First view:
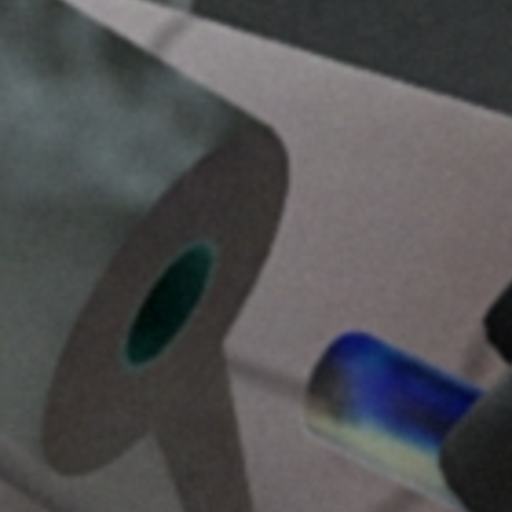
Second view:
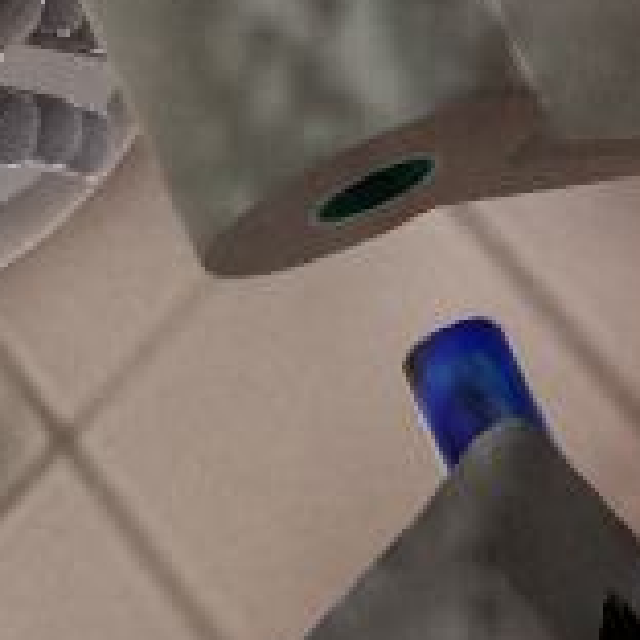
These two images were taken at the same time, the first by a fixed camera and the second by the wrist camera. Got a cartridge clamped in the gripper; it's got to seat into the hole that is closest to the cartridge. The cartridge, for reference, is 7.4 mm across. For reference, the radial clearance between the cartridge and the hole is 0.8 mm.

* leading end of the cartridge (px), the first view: (327, 380)
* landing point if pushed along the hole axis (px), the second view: (371, 184)
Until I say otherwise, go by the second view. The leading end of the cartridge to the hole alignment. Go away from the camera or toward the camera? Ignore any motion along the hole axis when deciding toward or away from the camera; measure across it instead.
away
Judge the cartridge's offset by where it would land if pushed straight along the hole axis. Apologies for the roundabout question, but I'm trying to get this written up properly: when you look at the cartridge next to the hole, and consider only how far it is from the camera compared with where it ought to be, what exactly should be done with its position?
Move it farther from the camera
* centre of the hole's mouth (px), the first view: (169, 305)
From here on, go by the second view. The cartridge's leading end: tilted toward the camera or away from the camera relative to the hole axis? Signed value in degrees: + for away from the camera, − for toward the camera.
9
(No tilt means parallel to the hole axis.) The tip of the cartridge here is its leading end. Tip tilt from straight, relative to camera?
9° away from the camera.
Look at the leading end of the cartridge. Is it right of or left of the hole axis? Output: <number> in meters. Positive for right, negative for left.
-0.0001
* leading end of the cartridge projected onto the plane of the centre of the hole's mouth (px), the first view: (176, 282)
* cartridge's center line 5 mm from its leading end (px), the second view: (476, 405)
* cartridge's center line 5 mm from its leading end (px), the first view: (395, 412)
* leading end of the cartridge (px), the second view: (446, 340)
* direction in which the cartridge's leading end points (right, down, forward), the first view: [-0.81, -0.38, 0.44]
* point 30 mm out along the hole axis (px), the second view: (565, 586)
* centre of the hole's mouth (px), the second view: (376, 190)
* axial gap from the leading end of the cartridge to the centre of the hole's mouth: 0.0121 m
